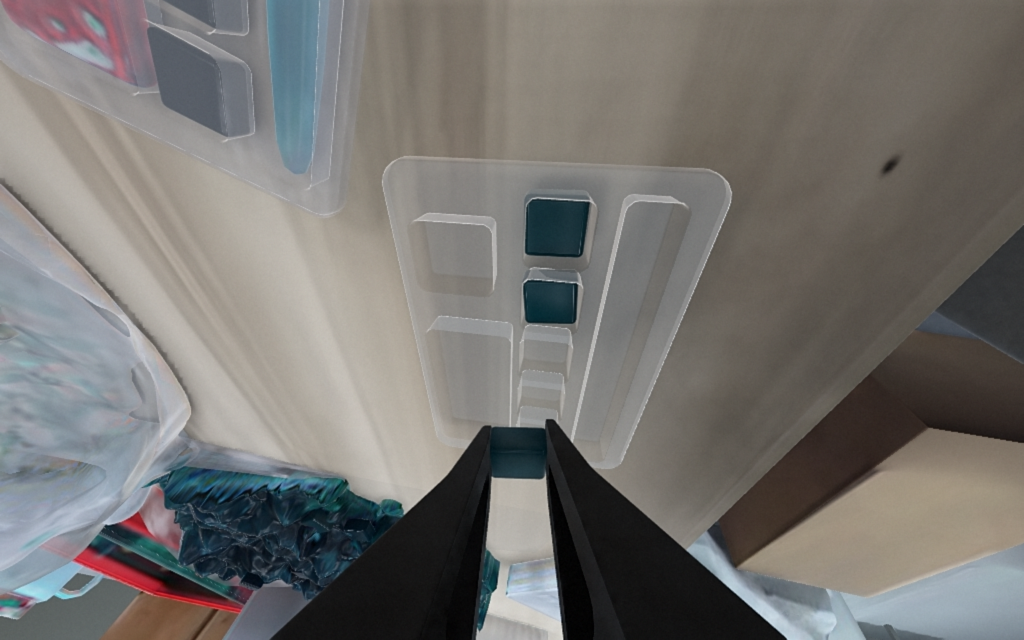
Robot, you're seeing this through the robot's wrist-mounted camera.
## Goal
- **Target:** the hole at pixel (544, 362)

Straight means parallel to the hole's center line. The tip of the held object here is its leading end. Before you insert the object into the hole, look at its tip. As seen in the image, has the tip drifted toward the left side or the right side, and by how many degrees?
The left side, 6.6 degrees

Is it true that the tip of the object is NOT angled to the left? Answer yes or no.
no

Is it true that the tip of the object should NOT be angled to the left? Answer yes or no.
yes

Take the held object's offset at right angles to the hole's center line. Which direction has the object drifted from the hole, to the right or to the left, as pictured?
It has drifted to the left.

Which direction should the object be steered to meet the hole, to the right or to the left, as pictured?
It should be steered to the right.

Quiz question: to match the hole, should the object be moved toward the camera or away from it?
Toward it
